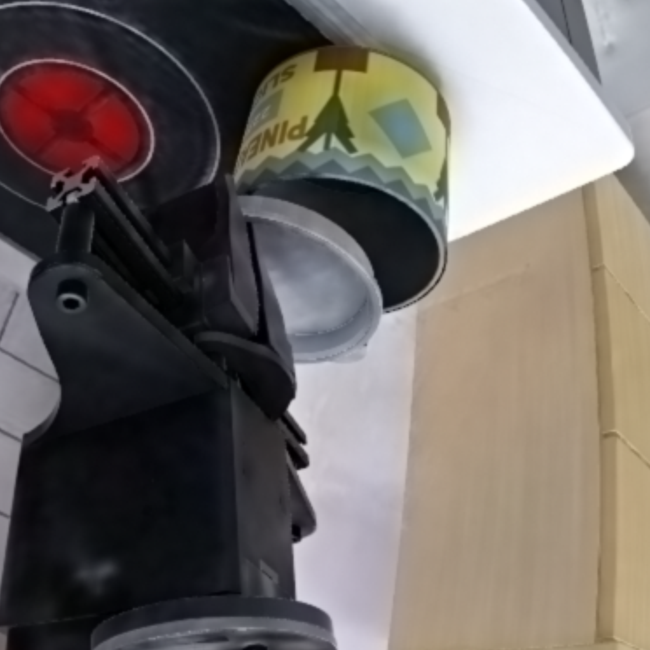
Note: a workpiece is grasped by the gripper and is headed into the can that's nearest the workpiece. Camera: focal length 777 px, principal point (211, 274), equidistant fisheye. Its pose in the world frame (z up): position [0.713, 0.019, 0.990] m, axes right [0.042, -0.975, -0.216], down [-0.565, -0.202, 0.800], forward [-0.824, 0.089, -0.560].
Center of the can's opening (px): (331, 252)
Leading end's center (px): (269, 269)
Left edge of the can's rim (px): (225, 232)
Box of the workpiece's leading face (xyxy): [169, 194, 374, 331]
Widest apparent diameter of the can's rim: 215 px
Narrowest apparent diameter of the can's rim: 131 px
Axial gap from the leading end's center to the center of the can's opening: 6 mm
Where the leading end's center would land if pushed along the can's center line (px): (273, 252)
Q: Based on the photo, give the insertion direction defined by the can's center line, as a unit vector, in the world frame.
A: [0.00, 0.00, -1.00]
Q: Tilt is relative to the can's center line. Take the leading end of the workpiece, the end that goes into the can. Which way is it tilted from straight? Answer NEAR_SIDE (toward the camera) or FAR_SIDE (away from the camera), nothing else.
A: FAR_SIDE
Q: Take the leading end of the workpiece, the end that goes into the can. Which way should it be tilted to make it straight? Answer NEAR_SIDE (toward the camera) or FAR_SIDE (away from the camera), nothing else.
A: NEAR_SIDE
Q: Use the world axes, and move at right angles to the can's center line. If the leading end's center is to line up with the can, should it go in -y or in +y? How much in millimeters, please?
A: -y, 16 mm
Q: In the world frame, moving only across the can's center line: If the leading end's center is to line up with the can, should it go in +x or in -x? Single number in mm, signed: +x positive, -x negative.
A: +6
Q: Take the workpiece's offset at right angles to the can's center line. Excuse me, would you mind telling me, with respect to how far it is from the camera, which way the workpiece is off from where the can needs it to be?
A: Too far from the camera
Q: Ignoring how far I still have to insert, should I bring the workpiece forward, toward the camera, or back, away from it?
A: I should bring it forward.
